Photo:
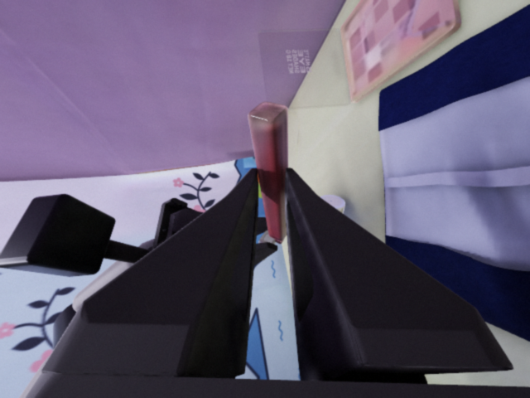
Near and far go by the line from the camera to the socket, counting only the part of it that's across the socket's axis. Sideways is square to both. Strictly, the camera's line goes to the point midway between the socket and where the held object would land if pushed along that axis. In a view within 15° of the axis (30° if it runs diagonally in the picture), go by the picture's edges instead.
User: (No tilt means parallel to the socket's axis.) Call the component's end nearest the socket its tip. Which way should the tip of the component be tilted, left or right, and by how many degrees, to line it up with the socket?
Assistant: Left, 16 degrees
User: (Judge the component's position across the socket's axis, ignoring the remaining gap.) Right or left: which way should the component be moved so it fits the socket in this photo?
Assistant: left
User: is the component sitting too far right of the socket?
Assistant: yes
